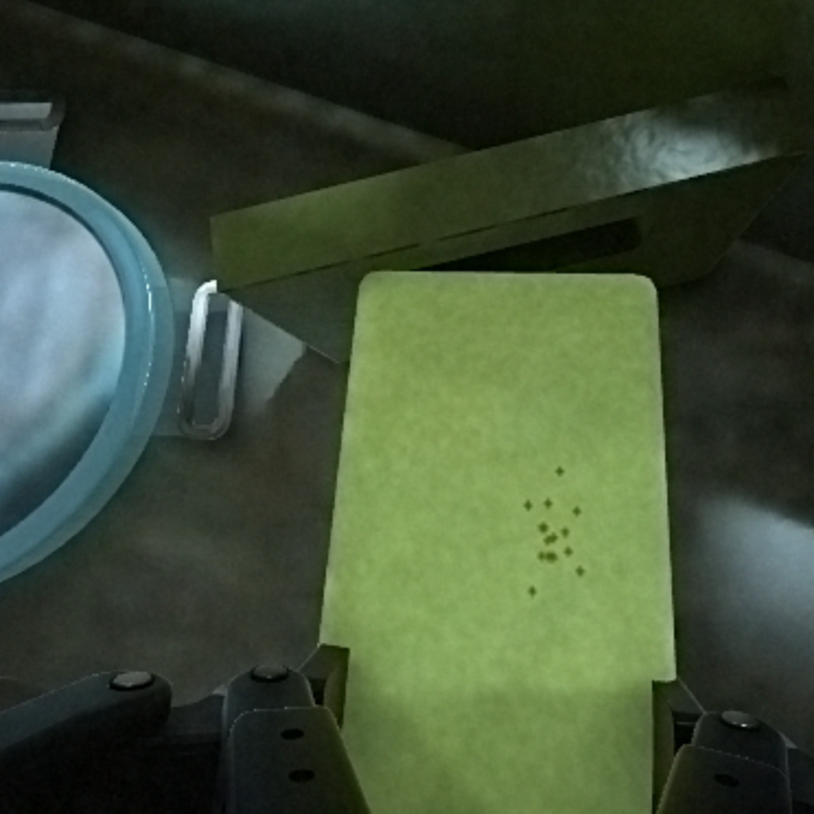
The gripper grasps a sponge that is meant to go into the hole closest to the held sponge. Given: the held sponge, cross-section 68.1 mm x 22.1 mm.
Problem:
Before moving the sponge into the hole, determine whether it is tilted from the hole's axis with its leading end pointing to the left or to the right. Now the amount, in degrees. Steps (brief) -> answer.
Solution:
Leading end at (505, 282)
50 mm back along its center line: (498, 501)
If it were straight, that would be at (559, 496)
The difference has a component of 59.5 px to the left
At about 4.63 px/mm, that's 59.5 / 4.63 = 12.9 mm
Its back end leans asin(12.9 / 50) = 15° that way, so its leading end points to the right
So: Right, 15 degrees
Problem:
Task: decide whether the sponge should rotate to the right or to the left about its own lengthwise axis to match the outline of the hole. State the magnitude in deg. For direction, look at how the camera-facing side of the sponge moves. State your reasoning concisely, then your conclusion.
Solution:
Across its leading end, its midline runs from (372, 280) to (645, 284)
Matched to the hole, that would run from (372, 280) to (645, 284)
So it's rolled about 0°
So: 0 degrees
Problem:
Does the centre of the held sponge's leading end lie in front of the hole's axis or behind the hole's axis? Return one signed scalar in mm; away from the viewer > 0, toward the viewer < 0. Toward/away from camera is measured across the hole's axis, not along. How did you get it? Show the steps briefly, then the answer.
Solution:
Leading end at (505, 282), hole at (515, 263)
Gap along the axis ≈ 8.5 mm
Pushed straight in, it lands at (497, 250)
Its miss has a component of 16.2 px toward the viewer
Scale that way ≈ 1.33 px/mm
Offset = 16.2 / 1.33 = 12.2 mm
So: -12.2
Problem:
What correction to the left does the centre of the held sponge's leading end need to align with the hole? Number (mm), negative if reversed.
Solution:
-3.4
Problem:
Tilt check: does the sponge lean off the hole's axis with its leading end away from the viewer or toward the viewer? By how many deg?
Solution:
Away, 3 degrees
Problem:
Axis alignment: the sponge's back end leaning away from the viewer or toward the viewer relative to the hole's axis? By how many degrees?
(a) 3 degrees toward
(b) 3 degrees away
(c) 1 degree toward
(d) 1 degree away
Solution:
a
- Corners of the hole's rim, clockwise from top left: (371, 279), (658, 211), (640, 248), (393, 307)
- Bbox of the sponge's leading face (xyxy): [362, 266, 653, 297]
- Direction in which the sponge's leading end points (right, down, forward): [0.05, -0.95, 0.32]
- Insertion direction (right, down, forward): [-0.21, -0.93, 0.31]
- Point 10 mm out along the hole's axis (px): (524, 298)
